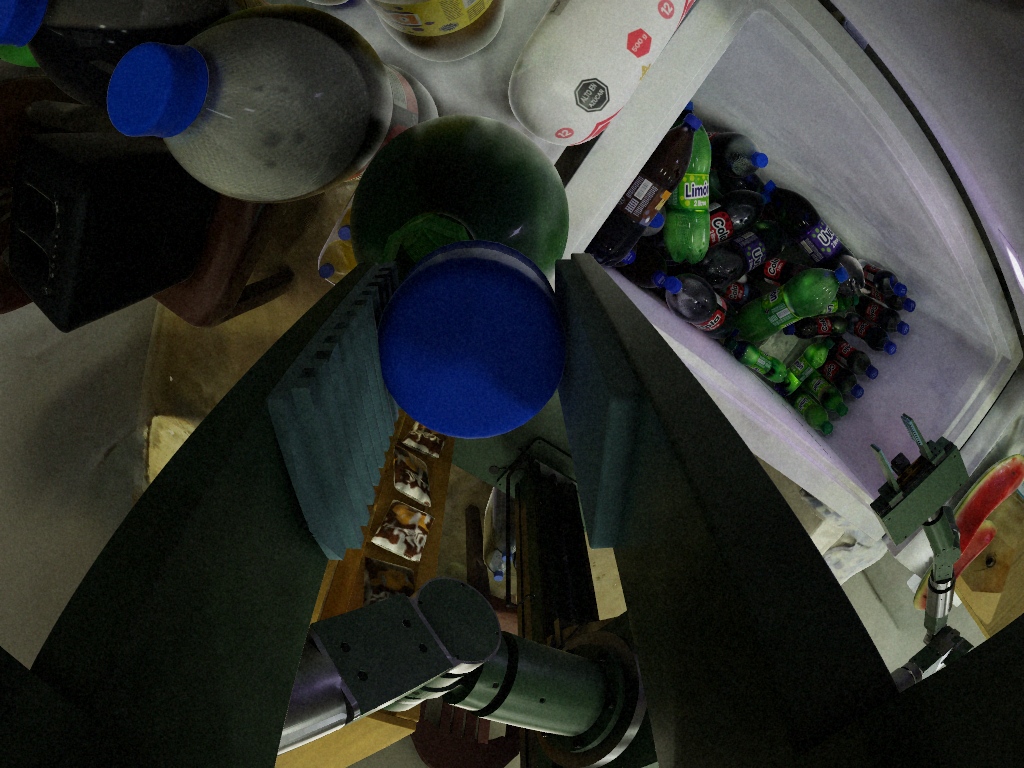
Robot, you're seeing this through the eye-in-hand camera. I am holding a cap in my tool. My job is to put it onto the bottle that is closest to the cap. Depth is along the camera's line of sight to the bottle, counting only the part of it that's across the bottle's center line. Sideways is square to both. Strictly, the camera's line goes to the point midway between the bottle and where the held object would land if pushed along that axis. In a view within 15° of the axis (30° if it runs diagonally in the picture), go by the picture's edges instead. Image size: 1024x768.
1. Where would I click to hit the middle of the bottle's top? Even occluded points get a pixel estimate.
[424, 269]
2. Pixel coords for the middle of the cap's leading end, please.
[475, 324]
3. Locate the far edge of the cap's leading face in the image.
[442, 394]
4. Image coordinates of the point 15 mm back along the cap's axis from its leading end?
[470, 350]
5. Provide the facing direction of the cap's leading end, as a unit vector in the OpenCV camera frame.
[-0.03, -0.39, 0.92]
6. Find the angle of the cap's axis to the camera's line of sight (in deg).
16°
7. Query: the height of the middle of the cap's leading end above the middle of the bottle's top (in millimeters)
34 mm
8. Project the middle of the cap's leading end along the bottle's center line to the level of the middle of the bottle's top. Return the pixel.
[484, 278]
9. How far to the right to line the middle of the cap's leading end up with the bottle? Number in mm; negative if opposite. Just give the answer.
-15
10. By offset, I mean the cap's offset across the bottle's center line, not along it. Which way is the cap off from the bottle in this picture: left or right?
right
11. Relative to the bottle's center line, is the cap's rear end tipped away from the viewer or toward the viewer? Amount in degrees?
toward, 5°
